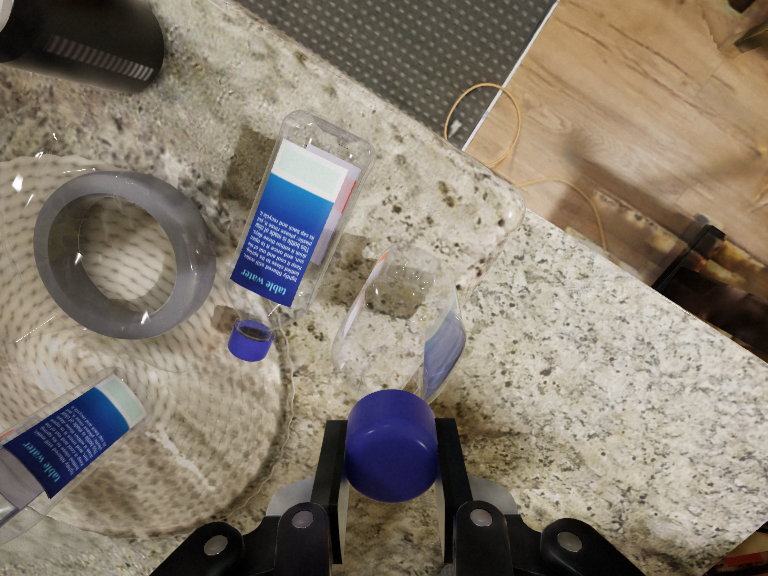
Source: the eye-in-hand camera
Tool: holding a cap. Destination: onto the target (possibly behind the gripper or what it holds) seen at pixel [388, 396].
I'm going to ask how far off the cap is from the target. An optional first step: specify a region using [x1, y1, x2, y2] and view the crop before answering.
[300, 300, 500, 500]
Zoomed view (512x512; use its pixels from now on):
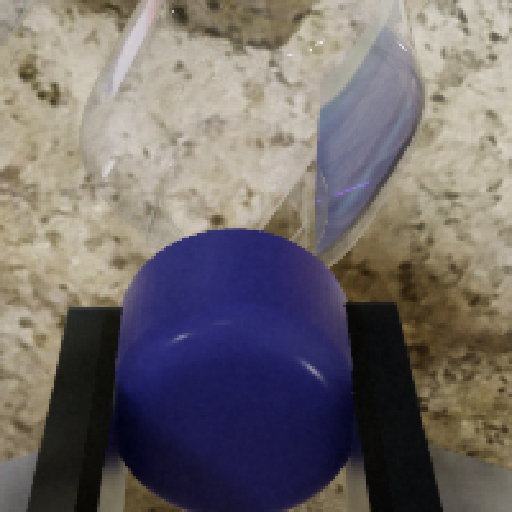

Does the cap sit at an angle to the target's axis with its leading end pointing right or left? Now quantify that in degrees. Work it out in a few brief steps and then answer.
Leading end at (234,329)
20 mm back along its center line: (234,434)
If it were straight, that would be at (219,427)
The difference has a component of 16.2 px right
At about 8.57 px/mm, that's 16.2 / 8.57 = 1.9 mm
Its back end leans asin(1.9 / 20) = 5° that way, so its leading end points left
Final answer: Left, 5 degrees

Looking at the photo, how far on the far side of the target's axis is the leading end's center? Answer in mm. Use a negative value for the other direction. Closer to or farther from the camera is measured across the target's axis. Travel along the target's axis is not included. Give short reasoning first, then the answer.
Leading end at (234,329), target at (225,246)
Gap along the axis ≈ 25.0 mm
Pushed straight on, it lands at (249,236)
Its miss has a component of 13.8 px to the near side
Scale that way ≈ 5.72 px/mm
Offset = 13.8 / 5.72 = 2.4 mm
Final answer: -2.4

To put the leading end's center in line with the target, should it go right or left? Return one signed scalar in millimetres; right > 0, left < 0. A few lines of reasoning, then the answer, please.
Leading end at (234,329), target at (225,246)
Gap along the axis ≈ 25.0 mm
Pushed straight on, it lands at (249,236)
Its miss has a component of 21.2 px right
Scale that way ≈ 6.42 px/mm
Offset = 21.2 / 6.42 = 3.3 mm
Final answer: -3.3

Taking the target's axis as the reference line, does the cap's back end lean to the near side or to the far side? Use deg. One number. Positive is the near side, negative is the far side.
-2

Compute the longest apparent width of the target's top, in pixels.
164 px

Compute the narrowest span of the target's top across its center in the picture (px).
144 px

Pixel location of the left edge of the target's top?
(145,230)

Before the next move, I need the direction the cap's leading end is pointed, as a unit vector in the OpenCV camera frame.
[0.02, -0.31, 0.95]

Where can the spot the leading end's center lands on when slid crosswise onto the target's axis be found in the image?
(207,339)
